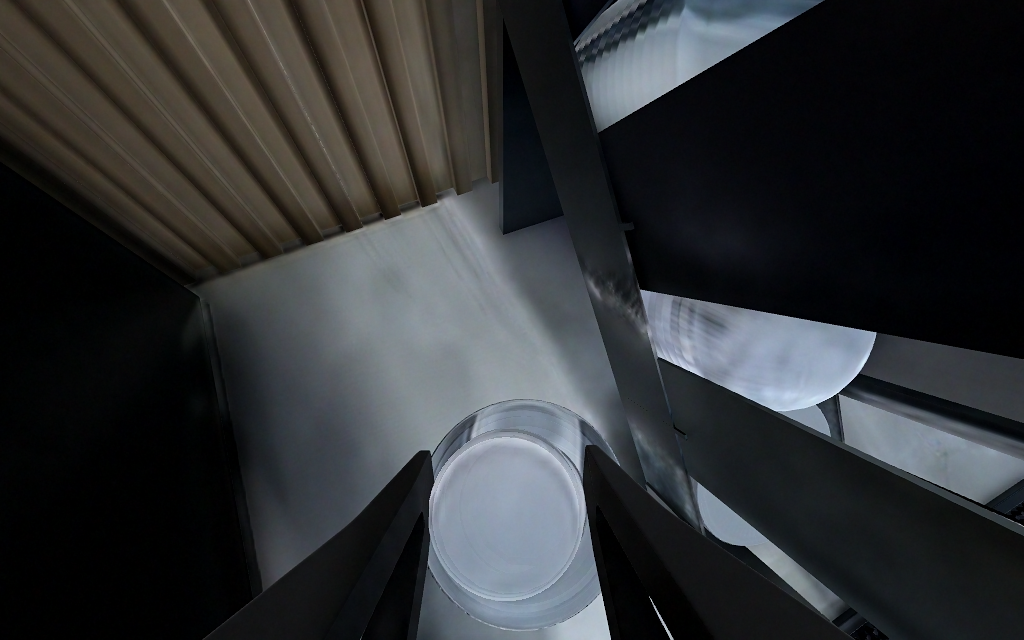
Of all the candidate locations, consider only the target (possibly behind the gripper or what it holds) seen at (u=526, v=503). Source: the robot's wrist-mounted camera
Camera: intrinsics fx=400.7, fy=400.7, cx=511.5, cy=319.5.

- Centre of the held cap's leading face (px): (508, 501)
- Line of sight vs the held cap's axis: 8°
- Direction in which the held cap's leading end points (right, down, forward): [-0.03, 0.29, 0.96]
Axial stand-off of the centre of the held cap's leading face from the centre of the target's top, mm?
Can't tell exactly when looking along the axis: probably 0 to 11 mm. A side view would settle it.
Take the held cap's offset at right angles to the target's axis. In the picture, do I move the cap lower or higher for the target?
Move it lower in the picture.
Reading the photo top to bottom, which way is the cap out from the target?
Toward the top
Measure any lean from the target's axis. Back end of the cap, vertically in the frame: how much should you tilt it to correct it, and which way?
8°, up
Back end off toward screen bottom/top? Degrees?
Toward screen bottom, 8°
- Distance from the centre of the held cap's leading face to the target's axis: 5.6 mm
